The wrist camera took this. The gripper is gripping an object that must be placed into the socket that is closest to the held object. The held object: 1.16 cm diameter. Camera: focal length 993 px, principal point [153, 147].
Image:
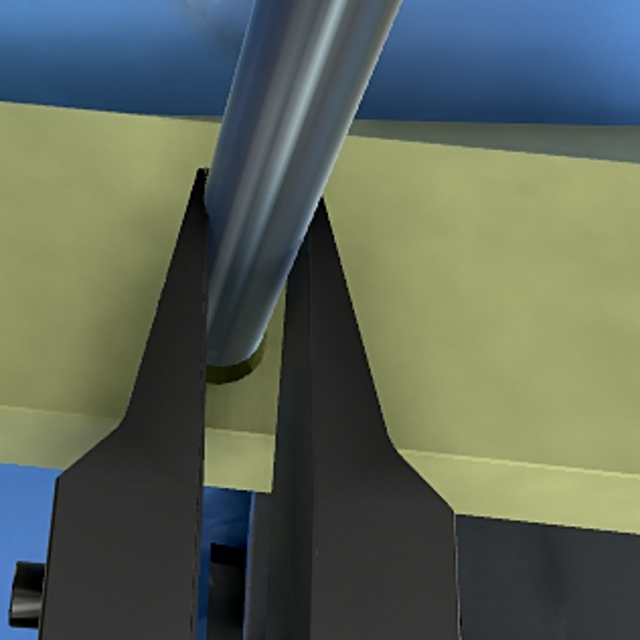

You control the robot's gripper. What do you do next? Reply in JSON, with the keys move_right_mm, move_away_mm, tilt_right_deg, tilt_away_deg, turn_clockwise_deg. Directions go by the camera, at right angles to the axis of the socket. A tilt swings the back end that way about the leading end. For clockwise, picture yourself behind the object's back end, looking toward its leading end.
{"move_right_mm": -0.2, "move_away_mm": 0.5, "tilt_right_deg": -5, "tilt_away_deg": -1, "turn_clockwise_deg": 0}
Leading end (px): [217, 323]
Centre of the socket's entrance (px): [214, 334]
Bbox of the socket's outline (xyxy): [159, 287, 267, 384]
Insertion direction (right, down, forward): [-0.03, 0.63, 0.78]
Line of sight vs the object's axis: 30°
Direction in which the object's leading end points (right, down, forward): [-0.11, 0.62, 0.78]
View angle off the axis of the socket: 29°
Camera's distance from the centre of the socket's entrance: 13.0 cm
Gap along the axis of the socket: 3.8 mm
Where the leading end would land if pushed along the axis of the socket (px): [214, 338]
